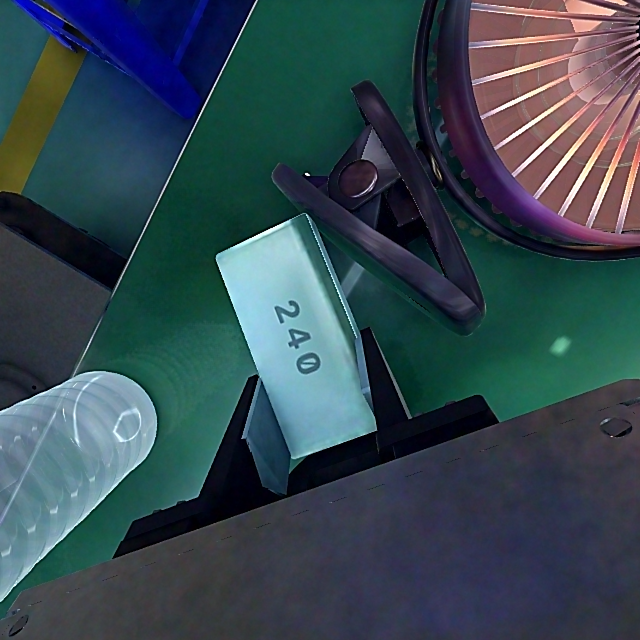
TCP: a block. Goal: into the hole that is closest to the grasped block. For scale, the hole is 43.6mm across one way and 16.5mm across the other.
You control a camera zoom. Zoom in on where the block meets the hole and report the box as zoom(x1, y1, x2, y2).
zoom(150, 250, 540, 640)
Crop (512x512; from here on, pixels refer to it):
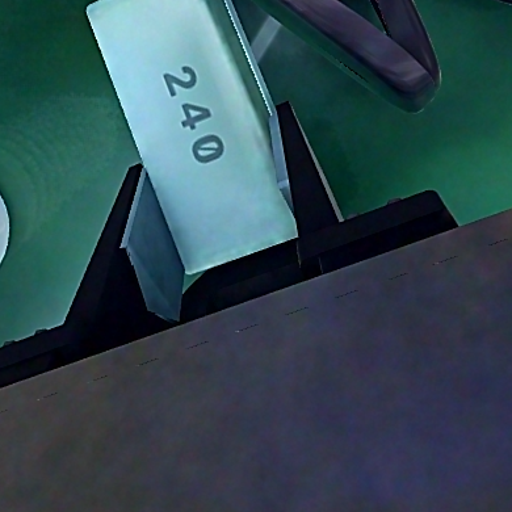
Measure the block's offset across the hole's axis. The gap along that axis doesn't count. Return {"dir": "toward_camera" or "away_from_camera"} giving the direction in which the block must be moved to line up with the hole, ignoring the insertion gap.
{"dir": "toward_camera"}
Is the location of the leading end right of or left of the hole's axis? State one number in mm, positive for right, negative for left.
-0.4
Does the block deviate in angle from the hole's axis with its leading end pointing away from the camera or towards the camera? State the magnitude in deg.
13° towards
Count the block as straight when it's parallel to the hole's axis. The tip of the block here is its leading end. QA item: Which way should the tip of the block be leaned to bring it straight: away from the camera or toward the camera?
The tip should be leaned 13° away from the camera.
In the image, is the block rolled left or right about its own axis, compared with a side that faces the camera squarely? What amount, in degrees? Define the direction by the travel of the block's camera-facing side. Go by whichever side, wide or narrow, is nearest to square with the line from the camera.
13° left
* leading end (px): (254, 248)
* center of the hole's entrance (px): (271, 284)
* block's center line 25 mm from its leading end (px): (224, 171)
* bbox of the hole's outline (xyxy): [203, 247, 343, 322]
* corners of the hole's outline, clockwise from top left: (209, 292), (336, 247), (343, 274), (203, 322)
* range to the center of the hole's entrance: 17.6 cm
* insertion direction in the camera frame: [0.40, 0.91, 0.12]
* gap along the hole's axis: 11.4 mm
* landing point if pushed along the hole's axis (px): (269, 280)
